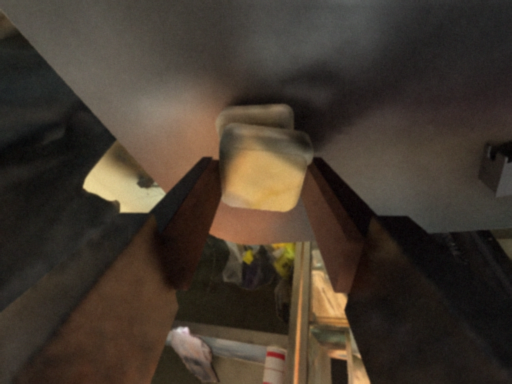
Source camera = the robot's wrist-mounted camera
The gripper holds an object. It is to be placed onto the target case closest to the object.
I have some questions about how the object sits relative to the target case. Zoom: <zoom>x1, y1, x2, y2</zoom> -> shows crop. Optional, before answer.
<zoom>180, 60, 370, 250</zoom>
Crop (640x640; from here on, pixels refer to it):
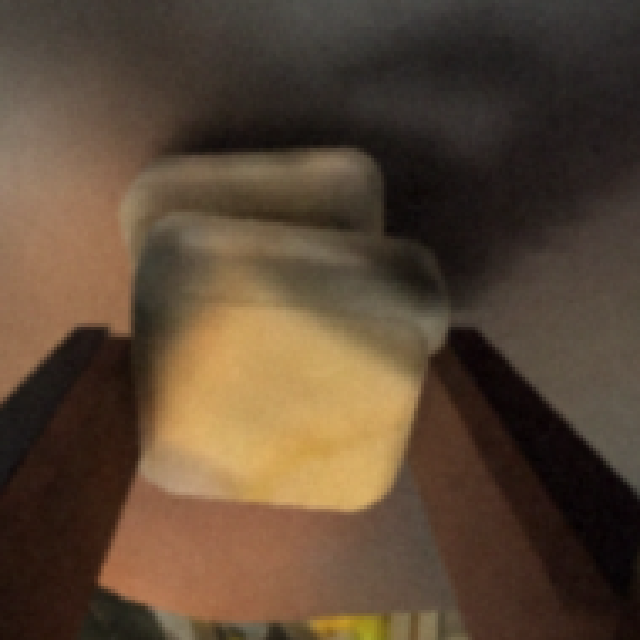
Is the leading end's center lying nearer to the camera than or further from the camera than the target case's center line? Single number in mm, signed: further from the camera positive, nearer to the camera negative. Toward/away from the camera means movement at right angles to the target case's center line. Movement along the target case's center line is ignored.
-2.0
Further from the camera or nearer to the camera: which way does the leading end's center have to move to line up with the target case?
further
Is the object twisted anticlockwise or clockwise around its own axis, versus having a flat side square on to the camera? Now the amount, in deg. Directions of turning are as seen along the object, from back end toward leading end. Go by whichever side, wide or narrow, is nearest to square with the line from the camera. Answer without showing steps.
clockwise, 7 degrees
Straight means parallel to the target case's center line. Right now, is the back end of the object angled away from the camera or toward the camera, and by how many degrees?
Toward the camera, 4 degrees
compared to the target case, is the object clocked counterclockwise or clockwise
clockwise
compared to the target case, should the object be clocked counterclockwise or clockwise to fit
counterclockwise
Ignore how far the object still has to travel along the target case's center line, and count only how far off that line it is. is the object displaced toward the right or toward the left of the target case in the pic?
toward the right
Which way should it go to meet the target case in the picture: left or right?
Left
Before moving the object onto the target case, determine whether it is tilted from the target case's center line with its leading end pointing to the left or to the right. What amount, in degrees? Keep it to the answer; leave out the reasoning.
left, 9 degrees
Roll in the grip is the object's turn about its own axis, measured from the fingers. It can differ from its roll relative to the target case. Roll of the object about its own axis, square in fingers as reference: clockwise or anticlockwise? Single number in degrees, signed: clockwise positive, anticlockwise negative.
7
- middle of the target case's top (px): (248, 315)
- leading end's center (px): (277, 347)
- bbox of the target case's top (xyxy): [116, 204, 362, 406]
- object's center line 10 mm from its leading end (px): (277, 398)
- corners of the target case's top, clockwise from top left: (116, 210), (358, 204), (362, 406), (165, 398)
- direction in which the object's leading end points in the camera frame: [0.02, -0.68, 0.73]
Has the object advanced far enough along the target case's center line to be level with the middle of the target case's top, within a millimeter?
no
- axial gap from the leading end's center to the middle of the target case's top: 7.4 mm
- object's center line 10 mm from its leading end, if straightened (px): (262, 398)
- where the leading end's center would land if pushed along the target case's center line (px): (287, 314)
